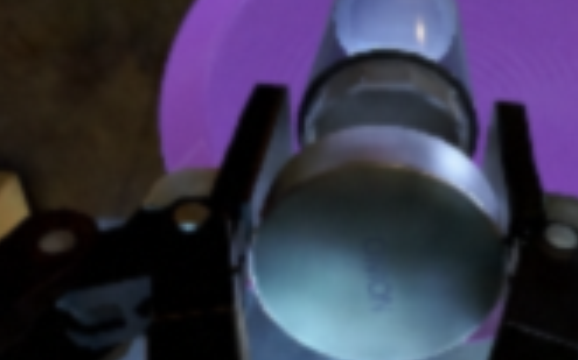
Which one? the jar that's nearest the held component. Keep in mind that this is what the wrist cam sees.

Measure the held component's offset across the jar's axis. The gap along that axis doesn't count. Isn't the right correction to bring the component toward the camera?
No

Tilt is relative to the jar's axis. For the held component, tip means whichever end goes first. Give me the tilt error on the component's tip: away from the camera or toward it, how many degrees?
Away from the camera, 3°

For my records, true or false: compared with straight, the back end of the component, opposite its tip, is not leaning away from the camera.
True
